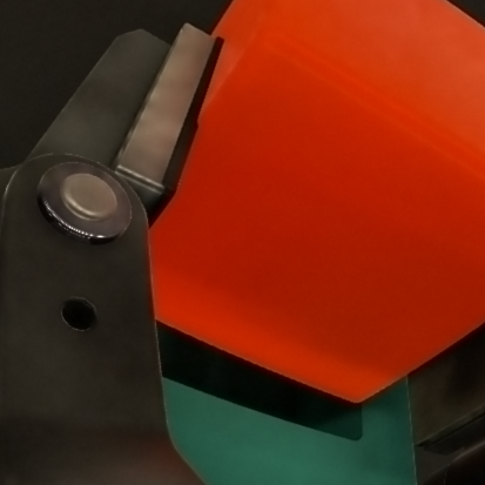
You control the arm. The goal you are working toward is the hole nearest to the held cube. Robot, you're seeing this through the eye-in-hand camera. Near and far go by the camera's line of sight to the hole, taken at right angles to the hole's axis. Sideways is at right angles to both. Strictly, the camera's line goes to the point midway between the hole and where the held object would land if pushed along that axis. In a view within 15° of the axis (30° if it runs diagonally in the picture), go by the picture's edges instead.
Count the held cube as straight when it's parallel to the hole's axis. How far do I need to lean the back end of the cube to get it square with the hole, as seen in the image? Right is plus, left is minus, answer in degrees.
-3°

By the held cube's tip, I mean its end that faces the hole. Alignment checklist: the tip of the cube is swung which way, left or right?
left

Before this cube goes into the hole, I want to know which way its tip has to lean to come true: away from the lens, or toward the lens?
Toward the lens

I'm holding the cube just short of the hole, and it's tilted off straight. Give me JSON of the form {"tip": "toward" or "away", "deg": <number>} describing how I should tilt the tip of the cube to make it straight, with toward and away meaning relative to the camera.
{"tip": "toward", "deg": 3}

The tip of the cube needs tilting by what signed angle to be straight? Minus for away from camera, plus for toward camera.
+3°

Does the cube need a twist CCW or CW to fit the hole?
It needs a 2° twist CCW.

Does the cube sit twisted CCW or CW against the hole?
It sits twisted 2° CW.

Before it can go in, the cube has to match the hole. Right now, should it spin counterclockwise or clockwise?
counterclockwise

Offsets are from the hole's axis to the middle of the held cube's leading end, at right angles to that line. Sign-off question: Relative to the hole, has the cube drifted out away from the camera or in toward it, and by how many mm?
Out away from the camera, 6.4 mm
